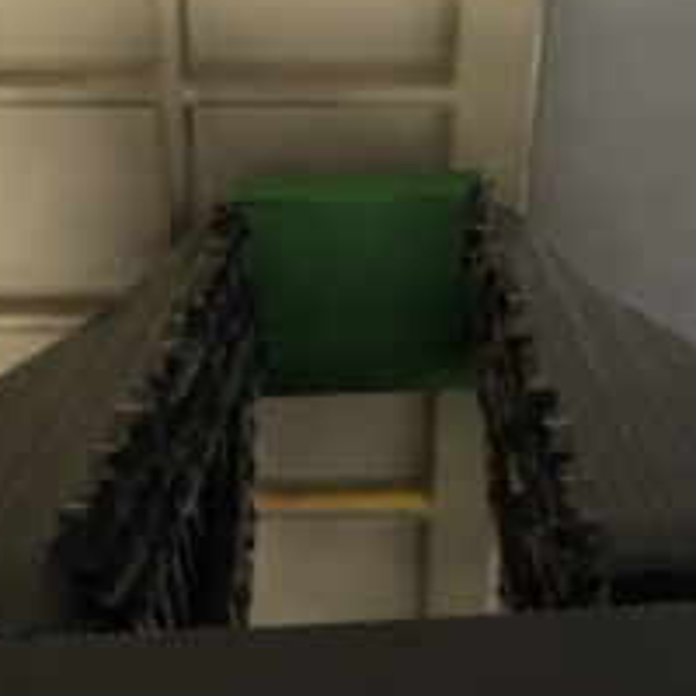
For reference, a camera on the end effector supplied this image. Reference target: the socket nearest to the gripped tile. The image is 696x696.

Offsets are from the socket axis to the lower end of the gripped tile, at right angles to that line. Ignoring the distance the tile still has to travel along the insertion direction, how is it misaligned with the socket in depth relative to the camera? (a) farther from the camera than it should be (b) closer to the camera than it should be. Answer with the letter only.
a
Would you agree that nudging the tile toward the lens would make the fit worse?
No
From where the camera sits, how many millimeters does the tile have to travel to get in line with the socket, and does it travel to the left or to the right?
4.7 mm, to the left
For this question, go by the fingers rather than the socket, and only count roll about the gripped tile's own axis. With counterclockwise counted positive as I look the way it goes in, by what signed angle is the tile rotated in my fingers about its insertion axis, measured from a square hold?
-2°
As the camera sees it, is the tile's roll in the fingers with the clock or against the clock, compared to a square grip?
with the clock
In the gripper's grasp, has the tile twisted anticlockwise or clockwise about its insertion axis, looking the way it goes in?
Clockwise
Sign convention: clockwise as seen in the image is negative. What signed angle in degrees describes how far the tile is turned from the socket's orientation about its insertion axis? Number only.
2
